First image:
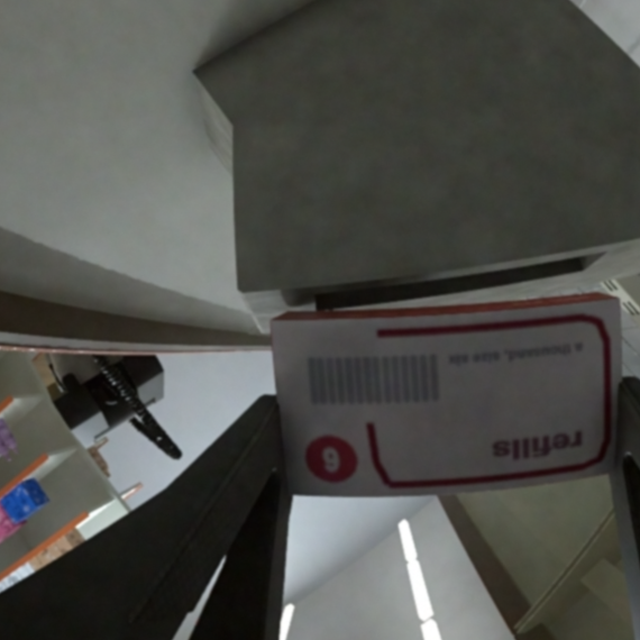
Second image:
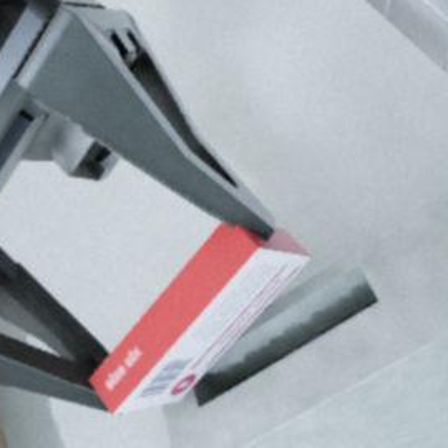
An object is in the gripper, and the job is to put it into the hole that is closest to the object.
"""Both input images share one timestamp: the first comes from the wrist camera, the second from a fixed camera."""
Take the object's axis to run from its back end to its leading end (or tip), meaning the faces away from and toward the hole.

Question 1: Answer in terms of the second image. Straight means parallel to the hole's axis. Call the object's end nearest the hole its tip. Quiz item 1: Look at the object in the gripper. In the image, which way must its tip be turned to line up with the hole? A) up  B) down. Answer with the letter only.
B
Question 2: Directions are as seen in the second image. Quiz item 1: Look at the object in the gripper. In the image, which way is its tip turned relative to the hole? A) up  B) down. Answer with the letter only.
A
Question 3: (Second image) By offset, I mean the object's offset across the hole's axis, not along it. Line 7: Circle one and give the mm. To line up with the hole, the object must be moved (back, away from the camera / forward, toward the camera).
Forward, toward the camera, 14 mm
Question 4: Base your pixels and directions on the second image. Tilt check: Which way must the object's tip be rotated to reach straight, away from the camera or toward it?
The tip must be rotated 16° toward the camera.
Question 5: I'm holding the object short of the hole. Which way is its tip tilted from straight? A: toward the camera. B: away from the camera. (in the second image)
B
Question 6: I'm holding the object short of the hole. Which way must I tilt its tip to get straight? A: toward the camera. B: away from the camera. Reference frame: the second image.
A
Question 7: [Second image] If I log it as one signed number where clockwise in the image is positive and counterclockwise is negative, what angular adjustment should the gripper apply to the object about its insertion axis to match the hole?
13°
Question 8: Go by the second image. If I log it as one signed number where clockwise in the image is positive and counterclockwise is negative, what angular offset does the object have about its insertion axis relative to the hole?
-13°
